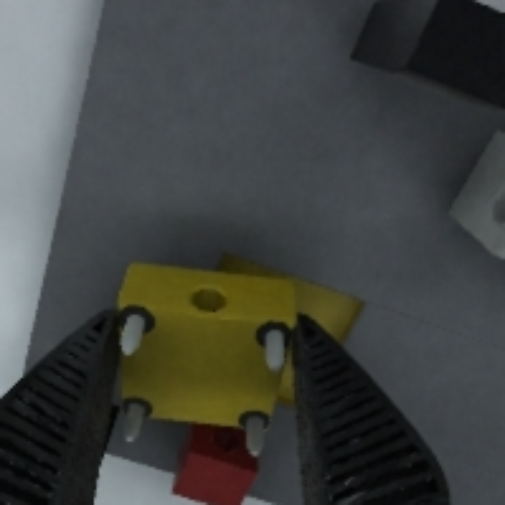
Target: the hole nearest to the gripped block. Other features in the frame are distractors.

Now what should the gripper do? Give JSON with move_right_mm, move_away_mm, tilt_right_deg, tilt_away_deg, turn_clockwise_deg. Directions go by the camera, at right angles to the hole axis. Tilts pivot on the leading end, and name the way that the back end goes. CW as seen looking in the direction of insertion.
{"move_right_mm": 19.7, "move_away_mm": 7.3, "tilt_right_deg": 0, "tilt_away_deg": -12, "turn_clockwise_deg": 13}
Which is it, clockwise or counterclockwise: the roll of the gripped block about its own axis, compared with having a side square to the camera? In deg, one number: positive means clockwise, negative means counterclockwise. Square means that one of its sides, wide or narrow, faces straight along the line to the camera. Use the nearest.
0
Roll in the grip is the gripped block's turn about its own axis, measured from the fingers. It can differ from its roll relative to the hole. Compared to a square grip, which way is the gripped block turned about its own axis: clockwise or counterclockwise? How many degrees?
clockwise, 5 degrees
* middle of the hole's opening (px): (267, 339)
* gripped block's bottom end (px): (205, 328)
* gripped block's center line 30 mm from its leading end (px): (196, 406)
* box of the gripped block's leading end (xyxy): [131, 260, 292, 384]
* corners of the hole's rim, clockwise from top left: (222, 251), (368, 302), (305, 414), (175, 372)
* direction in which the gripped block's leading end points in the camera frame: [0.07, -0.62, 0.78]
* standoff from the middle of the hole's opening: 6.9 mm
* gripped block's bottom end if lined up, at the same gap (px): (268, 351)
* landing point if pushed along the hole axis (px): (207, 316)
